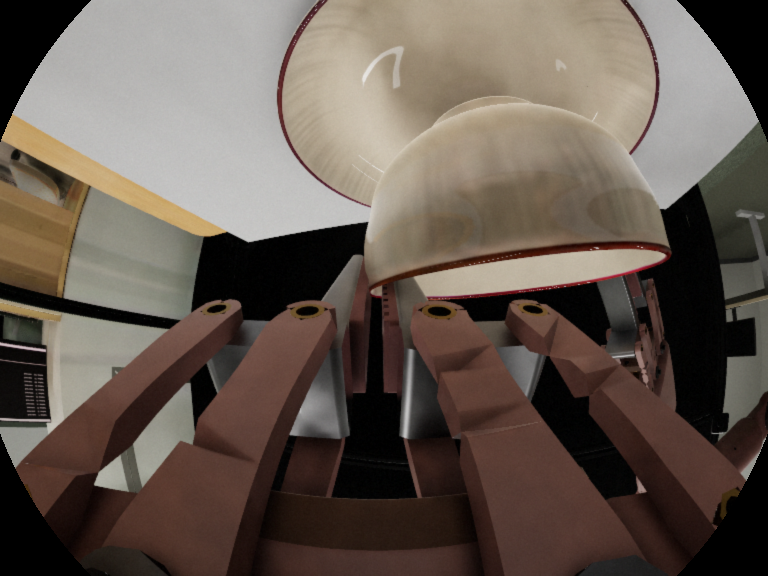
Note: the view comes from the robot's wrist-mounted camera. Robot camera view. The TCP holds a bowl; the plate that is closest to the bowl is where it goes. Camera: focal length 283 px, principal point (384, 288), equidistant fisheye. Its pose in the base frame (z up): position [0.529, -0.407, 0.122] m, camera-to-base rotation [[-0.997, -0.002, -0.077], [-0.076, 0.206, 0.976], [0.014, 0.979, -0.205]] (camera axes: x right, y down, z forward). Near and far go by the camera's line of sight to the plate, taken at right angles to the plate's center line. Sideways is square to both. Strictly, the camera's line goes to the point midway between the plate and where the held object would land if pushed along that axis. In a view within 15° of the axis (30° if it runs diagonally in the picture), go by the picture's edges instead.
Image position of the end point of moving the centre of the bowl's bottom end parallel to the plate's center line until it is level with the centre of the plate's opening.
(487, 129)

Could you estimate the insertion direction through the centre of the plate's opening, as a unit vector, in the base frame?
[0.00, 0.00, -1.00]

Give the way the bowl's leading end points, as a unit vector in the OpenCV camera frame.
[-0.07, -0.99, 0.13]

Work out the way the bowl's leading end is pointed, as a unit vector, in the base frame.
[0.06, -0.07, -1.00]

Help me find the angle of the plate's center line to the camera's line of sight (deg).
49.4°

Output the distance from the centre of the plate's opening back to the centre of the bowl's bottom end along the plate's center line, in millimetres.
5.3 mm

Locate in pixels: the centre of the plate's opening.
(483, 135)

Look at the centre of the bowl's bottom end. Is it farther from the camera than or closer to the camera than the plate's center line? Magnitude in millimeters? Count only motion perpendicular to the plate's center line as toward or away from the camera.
Closer, 4.2 mm

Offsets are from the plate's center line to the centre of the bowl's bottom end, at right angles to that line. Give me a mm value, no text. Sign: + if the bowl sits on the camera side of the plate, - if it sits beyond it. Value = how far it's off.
4.2

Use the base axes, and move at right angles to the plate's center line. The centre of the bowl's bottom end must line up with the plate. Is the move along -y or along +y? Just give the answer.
+y

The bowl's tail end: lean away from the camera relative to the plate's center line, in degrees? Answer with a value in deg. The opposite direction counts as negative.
5.5

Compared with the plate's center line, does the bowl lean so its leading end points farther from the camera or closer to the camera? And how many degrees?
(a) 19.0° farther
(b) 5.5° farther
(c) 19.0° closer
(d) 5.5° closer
d

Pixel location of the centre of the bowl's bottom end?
(489, 137)
